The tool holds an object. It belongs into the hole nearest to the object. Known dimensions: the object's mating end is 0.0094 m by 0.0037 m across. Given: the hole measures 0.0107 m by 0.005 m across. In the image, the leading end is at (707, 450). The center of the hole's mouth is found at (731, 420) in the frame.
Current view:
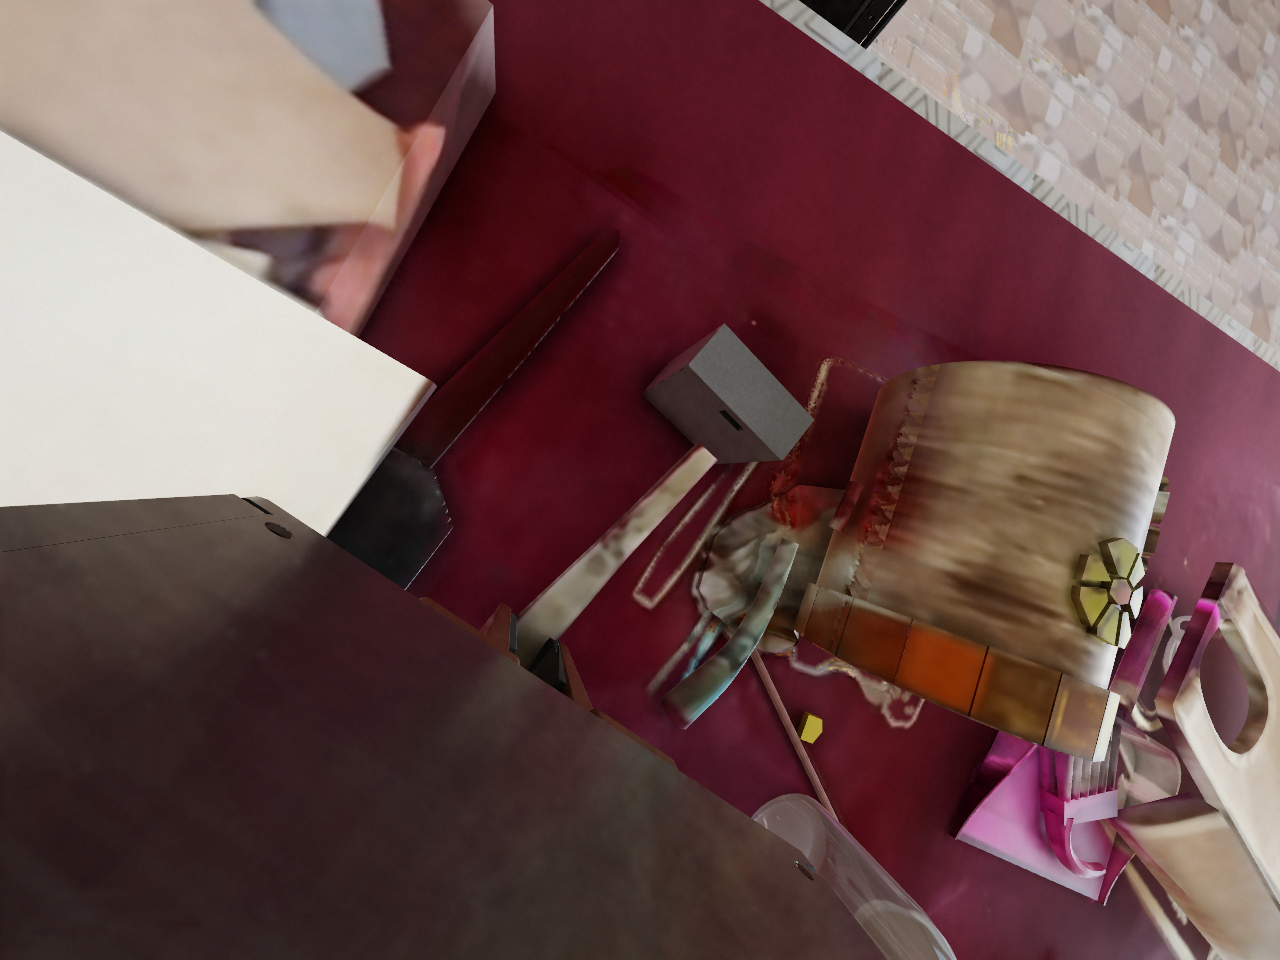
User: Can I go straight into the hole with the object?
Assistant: No. Tilt the object's back end 4° to the right and 15° toward the viewer, pivoting on its leading end. Move the object 10.5 mm away from the viewer. Then push it straight in.
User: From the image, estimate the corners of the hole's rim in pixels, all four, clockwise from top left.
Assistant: (718, 411), (724, 409), (744, 429), (737, 430)
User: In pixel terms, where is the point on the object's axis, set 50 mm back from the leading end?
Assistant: (610, 552)
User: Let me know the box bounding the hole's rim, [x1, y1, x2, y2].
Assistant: [718, 409, 744, 430]
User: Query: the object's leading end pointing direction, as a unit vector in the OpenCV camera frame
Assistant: [0.68, -0.73, -0.08]
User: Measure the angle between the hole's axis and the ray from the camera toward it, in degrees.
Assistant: 67°
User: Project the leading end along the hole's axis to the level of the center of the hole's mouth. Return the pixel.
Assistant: (739, 412)
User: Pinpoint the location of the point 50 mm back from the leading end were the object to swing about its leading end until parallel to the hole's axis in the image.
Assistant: (615, 562)
